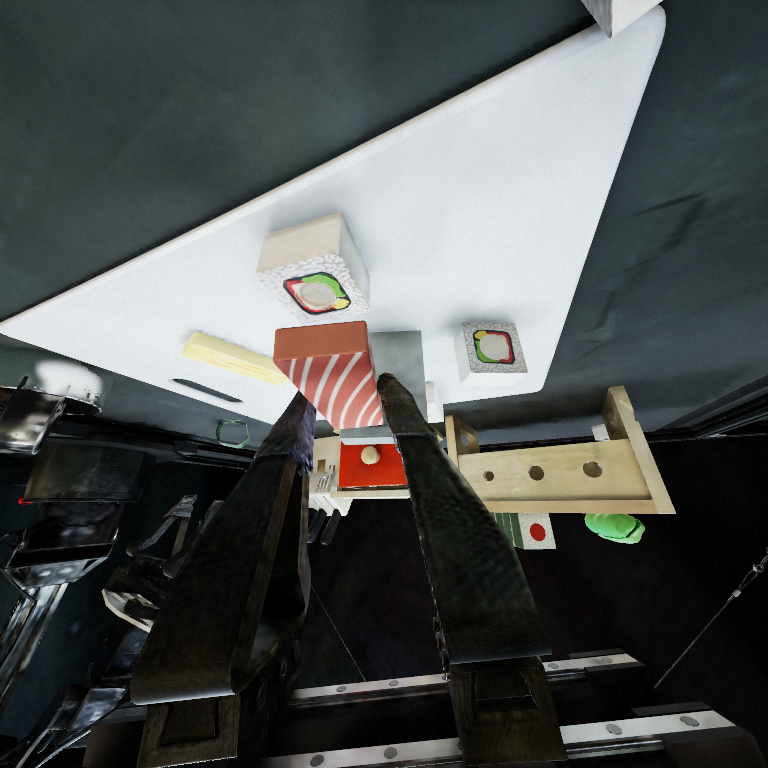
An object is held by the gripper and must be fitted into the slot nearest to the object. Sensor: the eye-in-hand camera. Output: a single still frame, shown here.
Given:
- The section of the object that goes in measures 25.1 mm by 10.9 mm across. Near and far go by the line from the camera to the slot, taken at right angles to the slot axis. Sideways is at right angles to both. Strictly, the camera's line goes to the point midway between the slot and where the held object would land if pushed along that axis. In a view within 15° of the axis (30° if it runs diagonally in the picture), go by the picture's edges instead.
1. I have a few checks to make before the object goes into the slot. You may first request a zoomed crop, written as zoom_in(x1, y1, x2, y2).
zoom_in(280, 330, 440, 490)
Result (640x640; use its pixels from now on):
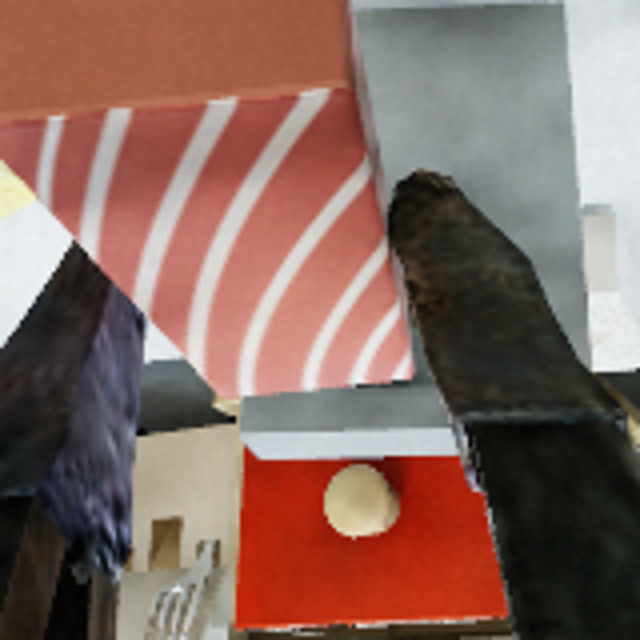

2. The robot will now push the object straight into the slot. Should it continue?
Not yet. Turn the object 5 deg clockwise, as seen from its tail end. Shift the object 9.6 mm right and 4.1 mm to the far side. Then slide it straight in.

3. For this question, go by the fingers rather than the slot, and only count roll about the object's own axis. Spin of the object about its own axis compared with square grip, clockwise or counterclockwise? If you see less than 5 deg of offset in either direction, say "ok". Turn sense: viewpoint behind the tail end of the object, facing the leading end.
ok

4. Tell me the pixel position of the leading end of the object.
[315, 349]

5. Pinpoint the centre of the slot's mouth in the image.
[388, 346]

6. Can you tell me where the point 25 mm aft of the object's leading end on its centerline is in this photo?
[284, 286]

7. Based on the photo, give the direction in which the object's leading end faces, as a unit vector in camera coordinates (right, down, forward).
[0.05, 0.39, 0.92]

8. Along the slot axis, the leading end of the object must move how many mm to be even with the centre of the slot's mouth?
23.9 mm

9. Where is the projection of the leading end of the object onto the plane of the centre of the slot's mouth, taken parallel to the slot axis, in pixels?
[338, 394]
